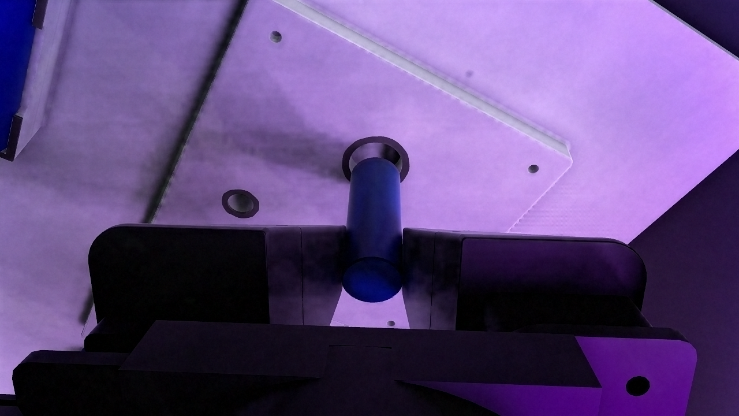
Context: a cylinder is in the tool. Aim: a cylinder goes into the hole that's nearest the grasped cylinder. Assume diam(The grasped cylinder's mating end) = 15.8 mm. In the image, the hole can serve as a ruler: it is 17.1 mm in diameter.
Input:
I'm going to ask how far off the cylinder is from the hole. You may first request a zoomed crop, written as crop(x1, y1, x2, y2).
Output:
crop(240, 90, 470, 320)
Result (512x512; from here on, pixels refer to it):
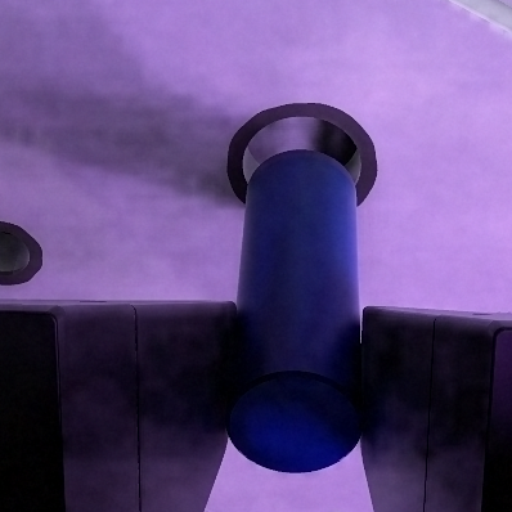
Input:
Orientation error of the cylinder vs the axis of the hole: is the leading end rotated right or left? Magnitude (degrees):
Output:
0 degrees
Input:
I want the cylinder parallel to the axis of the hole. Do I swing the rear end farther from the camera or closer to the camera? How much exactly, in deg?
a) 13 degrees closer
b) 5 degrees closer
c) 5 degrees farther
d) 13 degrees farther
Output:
c
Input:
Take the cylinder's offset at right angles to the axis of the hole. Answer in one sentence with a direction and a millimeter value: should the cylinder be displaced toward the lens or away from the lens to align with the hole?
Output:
It should be displaced 2.8 mm toward the lens.
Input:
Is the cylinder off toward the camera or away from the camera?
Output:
away from the camera
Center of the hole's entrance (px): (301, 166)
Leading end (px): (301, 194)
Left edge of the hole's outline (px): (242, 164)
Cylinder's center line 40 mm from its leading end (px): (296, 375)
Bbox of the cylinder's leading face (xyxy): [247, 147, 356, 239]
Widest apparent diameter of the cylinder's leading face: 110 px
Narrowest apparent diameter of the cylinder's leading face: 92 px
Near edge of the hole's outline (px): (302, 116)
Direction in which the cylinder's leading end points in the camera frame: [0.02, -0.58, 0.81]
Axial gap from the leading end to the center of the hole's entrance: 3.2 mm
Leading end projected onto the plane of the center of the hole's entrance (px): (301, 181)
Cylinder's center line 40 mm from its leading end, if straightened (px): (297, 394)
